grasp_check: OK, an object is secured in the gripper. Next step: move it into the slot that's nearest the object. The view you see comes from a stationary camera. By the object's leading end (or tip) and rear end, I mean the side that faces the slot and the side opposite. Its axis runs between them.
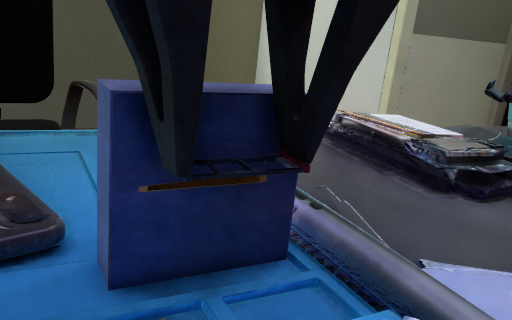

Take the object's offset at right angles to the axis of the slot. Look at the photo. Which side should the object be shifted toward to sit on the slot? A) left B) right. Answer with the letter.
A
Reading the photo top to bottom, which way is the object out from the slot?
Toward the top
